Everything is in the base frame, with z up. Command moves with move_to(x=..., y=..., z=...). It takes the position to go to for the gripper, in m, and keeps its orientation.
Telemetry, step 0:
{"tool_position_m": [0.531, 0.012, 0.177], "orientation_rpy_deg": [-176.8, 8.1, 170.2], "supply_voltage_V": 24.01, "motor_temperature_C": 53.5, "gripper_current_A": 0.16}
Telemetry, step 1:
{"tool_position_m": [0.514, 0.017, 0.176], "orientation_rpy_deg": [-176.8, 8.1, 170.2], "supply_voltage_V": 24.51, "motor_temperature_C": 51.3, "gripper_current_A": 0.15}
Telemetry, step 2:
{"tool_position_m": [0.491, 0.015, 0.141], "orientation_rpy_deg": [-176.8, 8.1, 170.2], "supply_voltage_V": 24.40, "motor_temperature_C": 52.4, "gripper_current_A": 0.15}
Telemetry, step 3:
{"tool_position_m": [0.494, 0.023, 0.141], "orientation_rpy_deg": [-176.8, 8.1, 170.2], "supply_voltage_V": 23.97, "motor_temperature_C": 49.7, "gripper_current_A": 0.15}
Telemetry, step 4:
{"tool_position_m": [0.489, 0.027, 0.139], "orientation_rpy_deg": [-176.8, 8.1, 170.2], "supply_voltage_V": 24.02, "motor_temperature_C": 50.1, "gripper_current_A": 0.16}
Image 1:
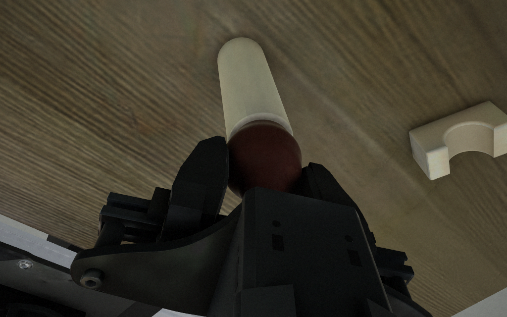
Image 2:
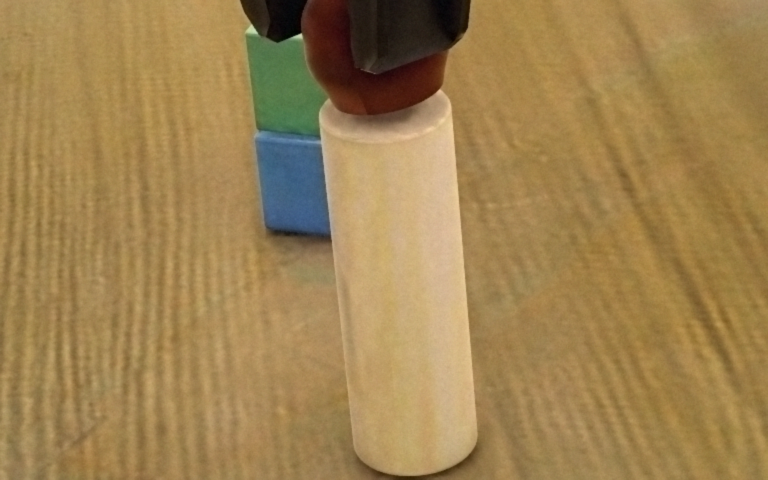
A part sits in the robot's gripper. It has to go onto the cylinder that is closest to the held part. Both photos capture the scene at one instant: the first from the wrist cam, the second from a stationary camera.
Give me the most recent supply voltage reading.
24.02 V
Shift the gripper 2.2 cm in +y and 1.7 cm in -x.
move_to(x=0.472, y=0.049, z=0.139)
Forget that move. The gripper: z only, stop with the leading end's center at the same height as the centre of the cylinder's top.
move_to(x=0.489, y=0.027, z=0.135)
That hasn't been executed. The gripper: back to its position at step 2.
move_to(x=0.491, y=0.015, z=0.141)
